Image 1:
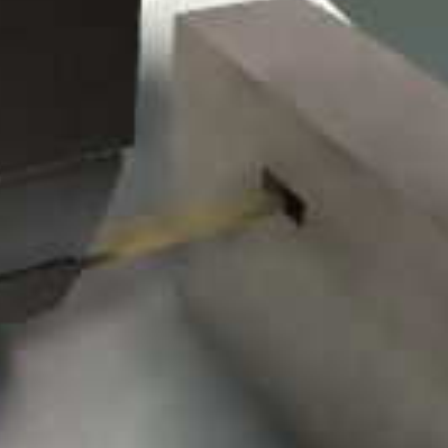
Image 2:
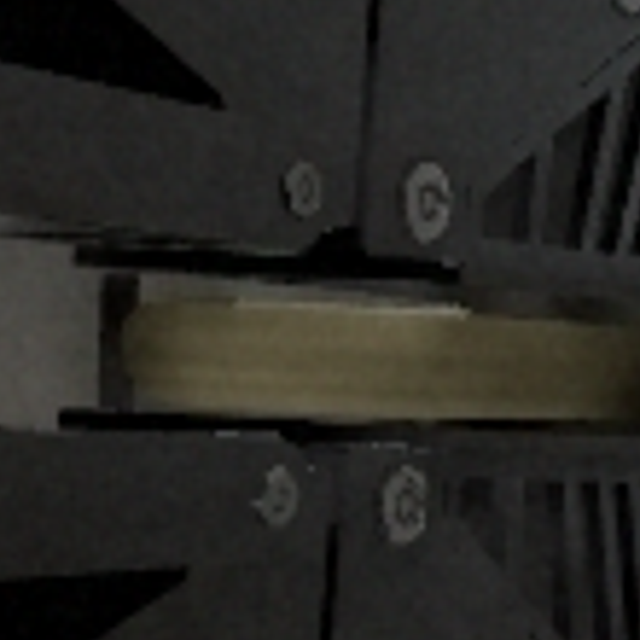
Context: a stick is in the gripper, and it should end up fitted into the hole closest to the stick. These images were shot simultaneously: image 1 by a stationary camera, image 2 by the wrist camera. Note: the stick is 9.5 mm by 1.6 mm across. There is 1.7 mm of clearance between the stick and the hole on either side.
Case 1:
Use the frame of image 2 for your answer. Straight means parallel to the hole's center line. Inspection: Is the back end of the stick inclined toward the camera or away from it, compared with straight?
The back end is inclined 2° toward the camera.

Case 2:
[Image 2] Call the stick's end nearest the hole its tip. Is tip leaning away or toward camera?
away

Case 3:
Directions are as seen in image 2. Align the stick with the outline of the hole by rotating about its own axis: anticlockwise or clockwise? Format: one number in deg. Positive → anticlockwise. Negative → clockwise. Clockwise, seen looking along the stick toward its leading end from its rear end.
-16

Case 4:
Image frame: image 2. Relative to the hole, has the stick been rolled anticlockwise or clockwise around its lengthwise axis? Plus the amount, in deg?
16° anticlockwise

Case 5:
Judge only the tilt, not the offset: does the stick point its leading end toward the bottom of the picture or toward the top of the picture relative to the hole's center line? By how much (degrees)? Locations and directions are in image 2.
0°
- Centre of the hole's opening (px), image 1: (282, 196)
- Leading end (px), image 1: (278, 197)
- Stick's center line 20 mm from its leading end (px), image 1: (166, 227)
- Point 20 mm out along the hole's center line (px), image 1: (172, 230)
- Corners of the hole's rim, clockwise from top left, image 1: (263, 165), (305, 203), (303, 229), (261, 190)
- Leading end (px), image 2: (127, 348)
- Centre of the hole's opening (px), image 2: (118, 349)
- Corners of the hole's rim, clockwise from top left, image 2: (101, 275), (139, 276), (133, 422), (96, 425)
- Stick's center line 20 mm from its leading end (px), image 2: (347, 360)
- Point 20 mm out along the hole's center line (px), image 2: (342, 360)
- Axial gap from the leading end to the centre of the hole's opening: 1.0 mm
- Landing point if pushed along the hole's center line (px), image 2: (117, 348)
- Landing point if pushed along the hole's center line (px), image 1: (283, 196)

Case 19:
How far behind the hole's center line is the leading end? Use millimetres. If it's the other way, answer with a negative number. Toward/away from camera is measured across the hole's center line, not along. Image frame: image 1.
-0.2

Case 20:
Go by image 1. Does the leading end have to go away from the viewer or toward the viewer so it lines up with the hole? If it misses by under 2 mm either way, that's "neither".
neither
